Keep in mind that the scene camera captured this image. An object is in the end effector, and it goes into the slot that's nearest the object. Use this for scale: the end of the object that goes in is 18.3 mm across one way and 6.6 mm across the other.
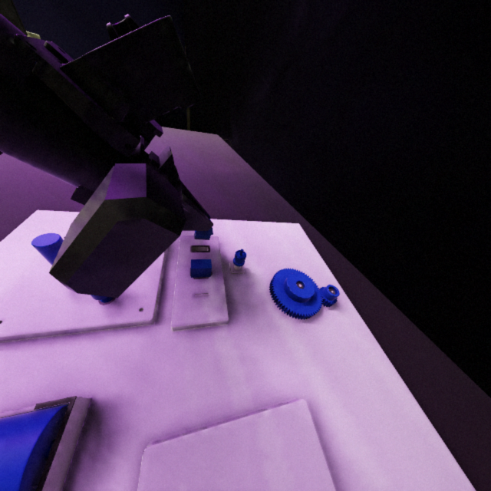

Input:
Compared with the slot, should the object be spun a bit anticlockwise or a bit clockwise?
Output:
clockwise

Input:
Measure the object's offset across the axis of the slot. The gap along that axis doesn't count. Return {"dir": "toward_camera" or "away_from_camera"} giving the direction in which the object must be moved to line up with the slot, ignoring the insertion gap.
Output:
{"dir": "toward_camera"}

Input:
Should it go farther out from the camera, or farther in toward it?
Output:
Farther in toward the camera, 4.5 mm.

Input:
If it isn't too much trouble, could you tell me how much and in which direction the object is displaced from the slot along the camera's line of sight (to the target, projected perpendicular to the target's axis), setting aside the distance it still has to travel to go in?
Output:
4.5 mm away from the camera

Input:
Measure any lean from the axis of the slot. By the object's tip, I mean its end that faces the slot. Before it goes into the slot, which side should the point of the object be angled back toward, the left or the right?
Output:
It should be angled back toward the right.
